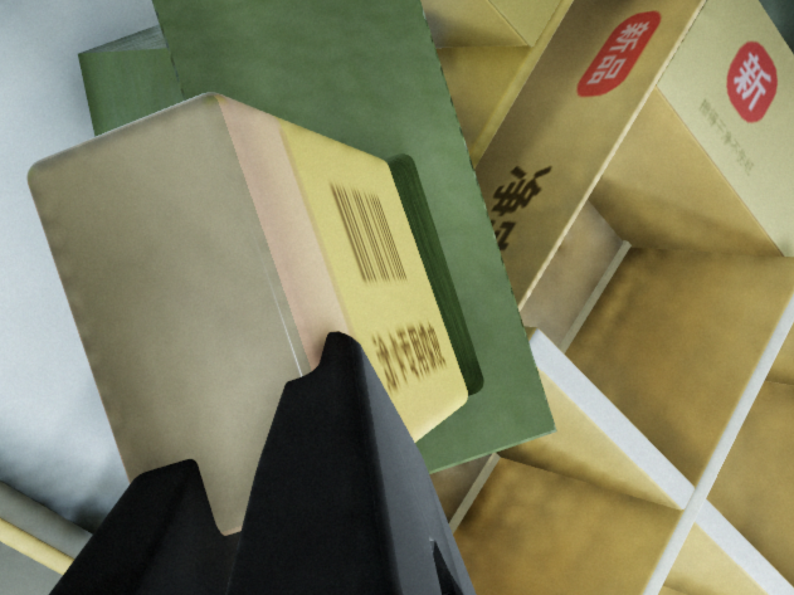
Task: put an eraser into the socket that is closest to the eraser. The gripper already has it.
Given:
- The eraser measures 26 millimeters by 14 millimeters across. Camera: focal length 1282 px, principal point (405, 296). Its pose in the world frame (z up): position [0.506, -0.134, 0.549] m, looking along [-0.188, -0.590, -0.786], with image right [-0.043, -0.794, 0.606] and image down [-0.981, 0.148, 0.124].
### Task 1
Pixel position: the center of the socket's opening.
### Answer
(378, 293)

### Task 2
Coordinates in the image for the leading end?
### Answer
(365, 301)

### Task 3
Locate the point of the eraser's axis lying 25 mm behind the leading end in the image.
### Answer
(299, 309)

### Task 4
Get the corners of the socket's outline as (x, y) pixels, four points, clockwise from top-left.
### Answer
(269, 194), (410, 150), (487, 389), (347, 436)

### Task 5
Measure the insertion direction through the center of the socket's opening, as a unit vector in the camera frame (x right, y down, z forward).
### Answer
[-0.09, -0.01, 1.00]

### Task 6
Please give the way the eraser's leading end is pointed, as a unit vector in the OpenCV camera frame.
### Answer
[0.18, -0.03, 0.98]

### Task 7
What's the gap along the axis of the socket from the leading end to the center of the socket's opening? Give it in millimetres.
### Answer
Unclear from nearly end-on: roughly 11 to 27 mm. A side view would settle it.

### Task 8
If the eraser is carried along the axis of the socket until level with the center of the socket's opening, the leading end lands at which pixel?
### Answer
(356, 299)

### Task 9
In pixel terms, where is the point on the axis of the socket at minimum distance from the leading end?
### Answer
(390, 293)

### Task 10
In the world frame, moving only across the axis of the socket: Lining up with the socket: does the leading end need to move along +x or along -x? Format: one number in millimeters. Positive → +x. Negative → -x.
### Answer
0.6

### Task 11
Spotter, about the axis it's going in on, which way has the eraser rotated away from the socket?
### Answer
Counterclockwise

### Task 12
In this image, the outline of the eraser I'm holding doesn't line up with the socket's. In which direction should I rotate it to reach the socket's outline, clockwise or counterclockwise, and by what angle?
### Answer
Clockwise, 2°.

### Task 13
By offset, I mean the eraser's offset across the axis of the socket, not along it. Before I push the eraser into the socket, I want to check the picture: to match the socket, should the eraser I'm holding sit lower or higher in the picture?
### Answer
higher

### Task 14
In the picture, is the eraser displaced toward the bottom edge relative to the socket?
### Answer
Yes

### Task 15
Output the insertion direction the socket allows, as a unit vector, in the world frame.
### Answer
[-0.18, -0.52, -0.84]

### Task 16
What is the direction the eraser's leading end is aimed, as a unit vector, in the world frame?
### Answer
[-0.17, -0.73, -0.66]

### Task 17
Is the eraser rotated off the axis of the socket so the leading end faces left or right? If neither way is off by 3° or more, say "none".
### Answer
Right

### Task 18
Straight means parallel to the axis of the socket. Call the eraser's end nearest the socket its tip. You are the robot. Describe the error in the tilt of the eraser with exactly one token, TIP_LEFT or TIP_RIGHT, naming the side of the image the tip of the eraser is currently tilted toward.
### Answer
TIP_RIGHT

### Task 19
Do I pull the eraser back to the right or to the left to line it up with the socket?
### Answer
right

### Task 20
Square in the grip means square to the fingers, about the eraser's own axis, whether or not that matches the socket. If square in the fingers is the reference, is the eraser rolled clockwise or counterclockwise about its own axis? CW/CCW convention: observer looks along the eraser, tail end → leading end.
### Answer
Counterclockwise

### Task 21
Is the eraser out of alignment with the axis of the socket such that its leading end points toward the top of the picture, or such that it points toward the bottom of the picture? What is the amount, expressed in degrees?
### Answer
1° up

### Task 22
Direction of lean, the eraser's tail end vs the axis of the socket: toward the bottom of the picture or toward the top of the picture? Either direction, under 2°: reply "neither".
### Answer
neither
